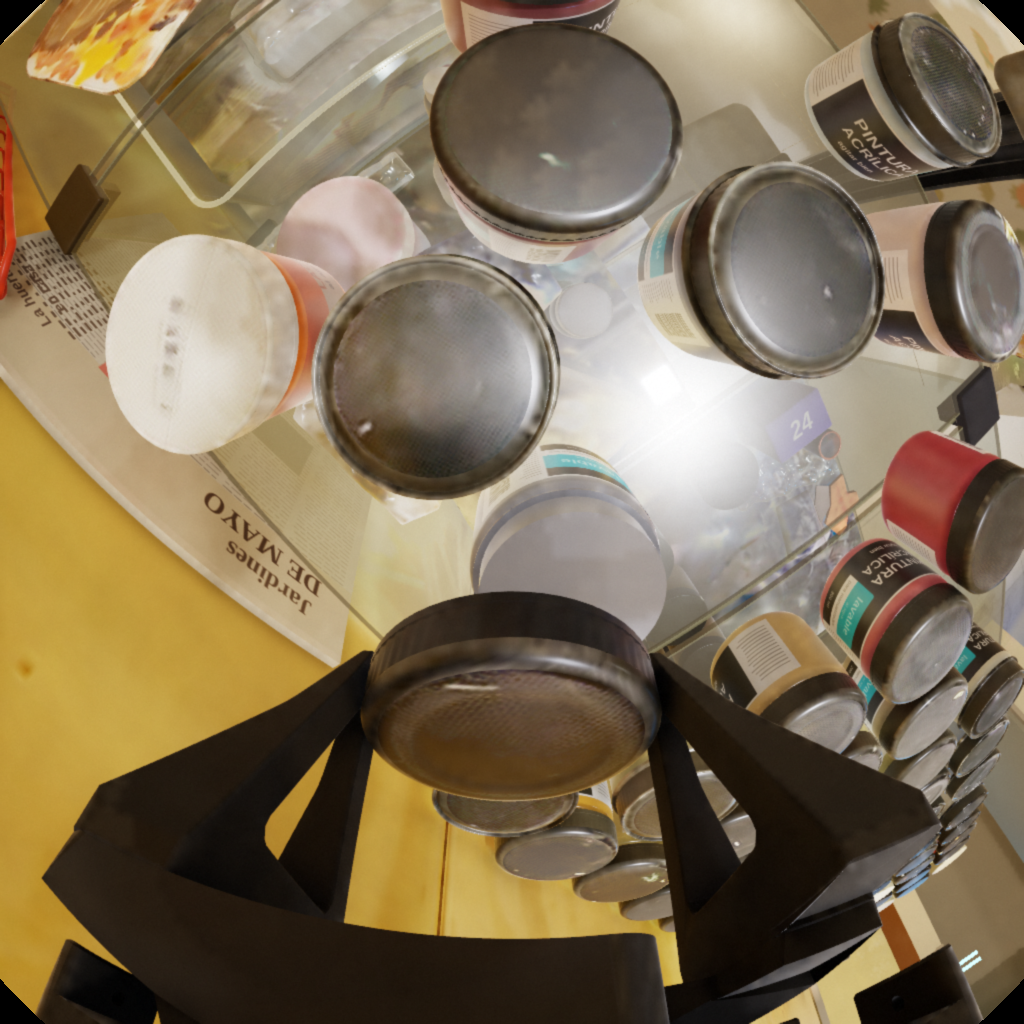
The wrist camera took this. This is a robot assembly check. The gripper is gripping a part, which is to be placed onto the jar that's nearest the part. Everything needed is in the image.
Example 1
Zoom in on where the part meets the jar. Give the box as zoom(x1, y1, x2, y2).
zoom(290, 370, 770, 850)
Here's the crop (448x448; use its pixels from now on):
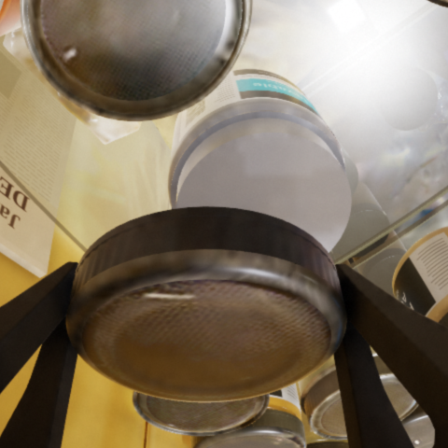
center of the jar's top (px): [265, 215]
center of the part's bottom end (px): [206, 303]
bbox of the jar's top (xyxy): [175, 132, 351, 282]
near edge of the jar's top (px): [257, 132]
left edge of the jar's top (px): [175, 227]
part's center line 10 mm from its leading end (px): [206, 335]
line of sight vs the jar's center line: 34 degrees
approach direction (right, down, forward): [-0.02, -0.38, 0.93]
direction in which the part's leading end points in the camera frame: [-0.01, -0.54, 0.84]
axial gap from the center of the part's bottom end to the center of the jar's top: 42.2 mm
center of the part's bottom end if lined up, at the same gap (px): [285, 301]
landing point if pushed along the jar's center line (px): [204, 215]
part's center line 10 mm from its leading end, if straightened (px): [206, 331]

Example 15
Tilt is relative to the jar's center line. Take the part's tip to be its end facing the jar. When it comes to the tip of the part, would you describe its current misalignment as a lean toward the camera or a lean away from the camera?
Toward

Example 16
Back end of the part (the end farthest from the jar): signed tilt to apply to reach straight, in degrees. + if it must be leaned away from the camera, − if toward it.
-10°

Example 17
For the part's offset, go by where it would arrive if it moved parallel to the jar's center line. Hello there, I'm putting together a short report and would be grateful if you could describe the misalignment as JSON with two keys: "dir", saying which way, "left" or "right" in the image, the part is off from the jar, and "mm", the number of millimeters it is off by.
{"dir": "left", "mm": 20.5}

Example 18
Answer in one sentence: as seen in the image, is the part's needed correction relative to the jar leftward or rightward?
Its needed correction is rightward.

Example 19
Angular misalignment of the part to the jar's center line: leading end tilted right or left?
right

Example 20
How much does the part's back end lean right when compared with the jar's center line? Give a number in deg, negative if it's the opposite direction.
-2

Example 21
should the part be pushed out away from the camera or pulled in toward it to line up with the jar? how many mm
pushed out away from the camera, 3.2 mm
